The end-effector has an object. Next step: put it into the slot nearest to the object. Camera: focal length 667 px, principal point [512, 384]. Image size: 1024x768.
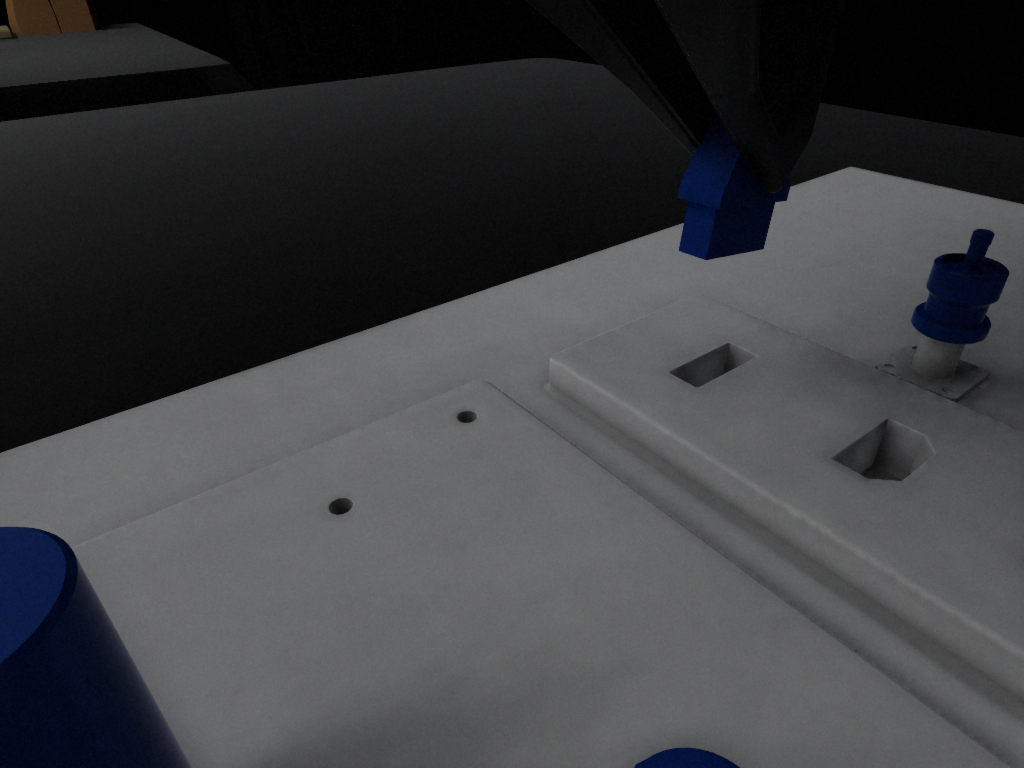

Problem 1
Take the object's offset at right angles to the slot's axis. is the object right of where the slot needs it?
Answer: no
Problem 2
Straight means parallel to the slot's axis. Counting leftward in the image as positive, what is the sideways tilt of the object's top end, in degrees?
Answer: -3°
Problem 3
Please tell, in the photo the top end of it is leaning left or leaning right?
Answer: right
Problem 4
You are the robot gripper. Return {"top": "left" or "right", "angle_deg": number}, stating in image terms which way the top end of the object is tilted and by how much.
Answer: {"top": "right", "angle_deg": 3}
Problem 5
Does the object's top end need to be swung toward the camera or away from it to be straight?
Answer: The top end needs to be swung toward the camera.
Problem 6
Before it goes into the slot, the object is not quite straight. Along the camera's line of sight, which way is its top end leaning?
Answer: Away from the camera
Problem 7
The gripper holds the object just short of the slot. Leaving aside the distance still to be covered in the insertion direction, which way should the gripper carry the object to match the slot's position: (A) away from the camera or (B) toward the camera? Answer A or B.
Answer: B
